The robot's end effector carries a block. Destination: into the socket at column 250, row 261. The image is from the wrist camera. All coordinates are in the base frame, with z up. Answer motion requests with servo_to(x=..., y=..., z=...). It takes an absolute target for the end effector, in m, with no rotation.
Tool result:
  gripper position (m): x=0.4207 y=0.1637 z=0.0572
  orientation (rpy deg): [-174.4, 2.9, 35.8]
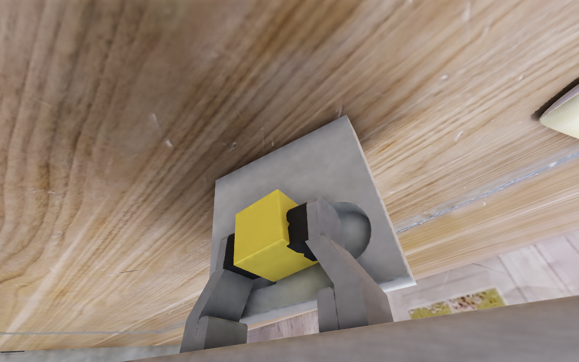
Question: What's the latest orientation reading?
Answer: [-174.4, 2.9, 35.8]
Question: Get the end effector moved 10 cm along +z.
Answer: servo_to(x=0.4207, y=0.1637, z=0.1572)
